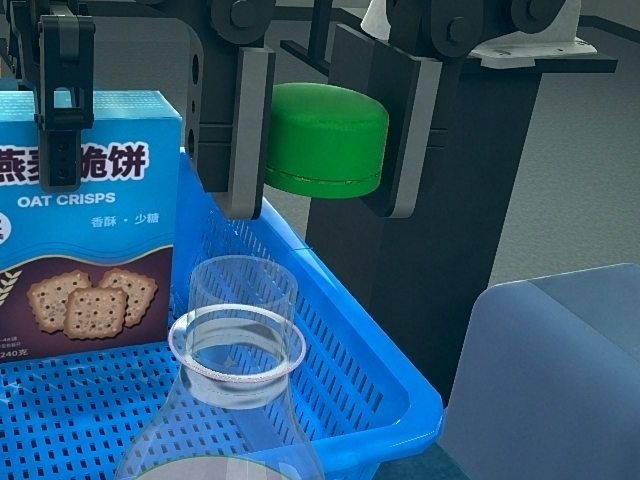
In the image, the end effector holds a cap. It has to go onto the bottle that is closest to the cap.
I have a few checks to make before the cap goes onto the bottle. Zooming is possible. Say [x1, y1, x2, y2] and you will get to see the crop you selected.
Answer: [110, 70, 490, 450]
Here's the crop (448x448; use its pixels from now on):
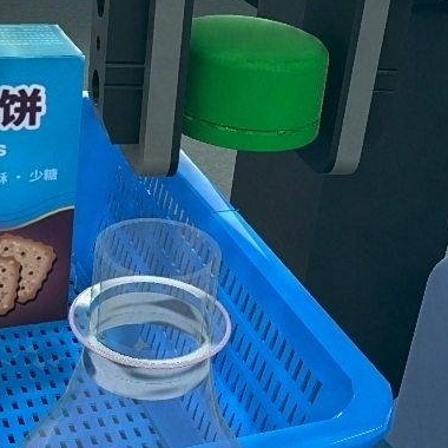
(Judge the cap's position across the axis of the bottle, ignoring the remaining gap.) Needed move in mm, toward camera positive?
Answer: 8.0 mm
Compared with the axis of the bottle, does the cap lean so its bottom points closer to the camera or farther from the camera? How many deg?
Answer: 1.0° closer
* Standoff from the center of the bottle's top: 25.8 mm
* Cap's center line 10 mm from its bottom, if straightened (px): (246, 71)
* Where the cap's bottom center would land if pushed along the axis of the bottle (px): (223, 236)
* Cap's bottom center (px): (239, 120)
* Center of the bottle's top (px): (158, 248)
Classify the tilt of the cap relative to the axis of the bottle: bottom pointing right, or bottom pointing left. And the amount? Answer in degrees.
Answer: 0.0°
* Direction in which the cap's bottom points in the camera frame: [-0.14, 0.90, 0.42]
